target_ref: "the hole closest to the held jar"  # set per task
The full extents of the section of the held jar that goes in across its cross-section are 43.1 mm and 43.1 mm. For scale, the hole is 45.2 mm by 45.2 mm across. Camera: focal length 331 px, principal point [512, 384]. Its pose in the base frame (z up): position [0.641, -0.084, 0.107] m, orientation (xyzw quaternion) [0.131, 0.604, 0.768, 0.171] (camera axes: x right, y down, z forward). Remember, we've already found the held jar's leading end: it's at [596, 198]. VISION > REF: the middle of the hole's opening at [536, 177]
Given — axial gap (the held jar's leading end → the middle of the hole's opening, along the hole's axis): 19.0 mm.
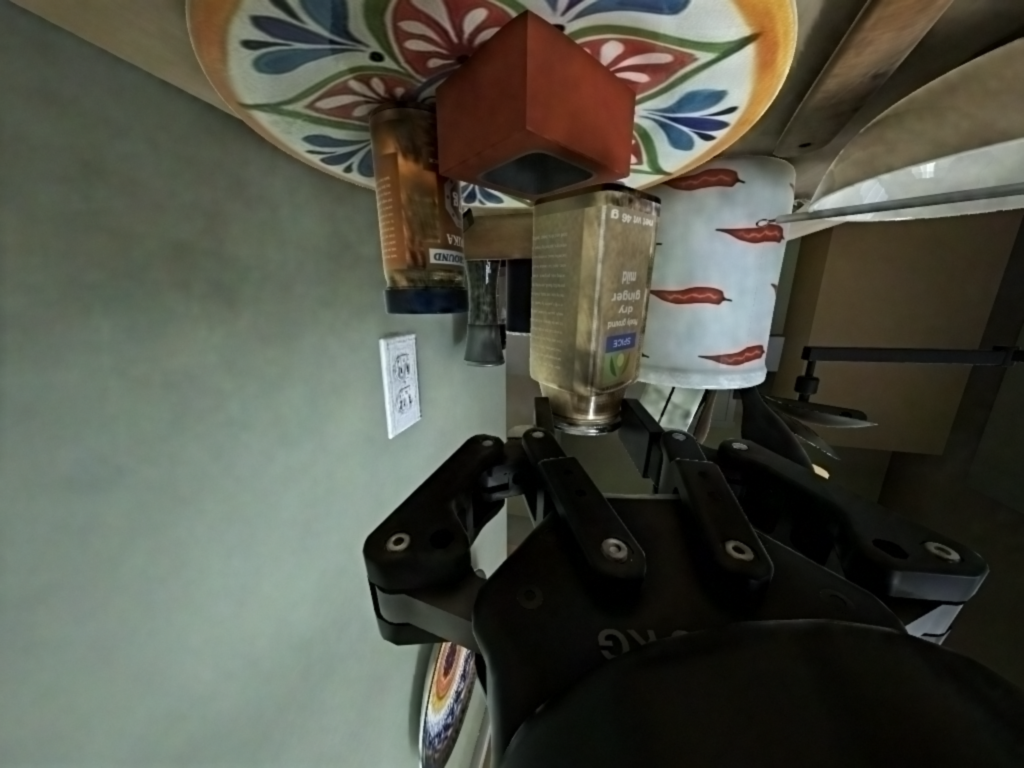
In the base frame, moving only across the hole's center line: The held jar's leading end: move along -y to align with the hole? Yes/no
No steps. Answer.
no
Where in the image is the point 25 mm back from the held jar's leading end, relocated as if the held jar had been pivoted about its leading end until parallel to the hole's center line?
[593, 259]
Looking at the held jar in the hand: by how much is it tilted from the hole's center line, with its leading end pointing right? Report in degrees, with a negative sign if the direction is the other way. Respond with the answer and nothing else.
1
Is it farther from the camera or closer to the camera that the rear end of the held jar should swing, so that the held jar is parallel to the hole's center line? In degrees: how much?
4 deg closer
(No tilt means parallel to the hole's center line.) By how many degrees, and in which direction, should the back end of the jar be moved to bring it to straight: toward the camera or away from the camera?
4°, toward the camera
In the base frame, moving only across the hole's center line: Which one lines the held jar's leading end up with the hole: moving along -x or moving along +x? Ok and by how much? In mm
36.0 mm +x
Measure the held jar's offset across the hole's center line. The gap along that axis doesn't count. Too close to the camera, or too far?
Too close.
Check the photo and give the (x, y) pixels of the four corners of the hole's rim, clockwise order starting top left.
[475, 178], [537, 149], [598, 176], [535, 196]
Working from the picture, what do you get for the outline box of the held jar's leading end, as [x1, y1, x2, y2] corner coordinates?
[527, 178, 667, 212]
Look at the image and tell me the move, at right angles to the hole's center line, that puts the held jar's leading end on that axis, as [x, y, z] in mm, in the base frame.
[36.0, 19.0, 0.0]
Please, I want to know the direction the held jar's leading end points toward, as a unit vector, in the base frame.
[-0.03, -0.06, -1.00]
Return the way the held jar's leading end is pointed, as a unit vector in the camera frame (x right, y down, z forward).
[0.01, -0.95, -0.30]
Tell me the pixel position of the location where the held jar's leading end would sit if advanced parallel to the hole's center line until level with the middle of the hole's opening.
[599, 149]
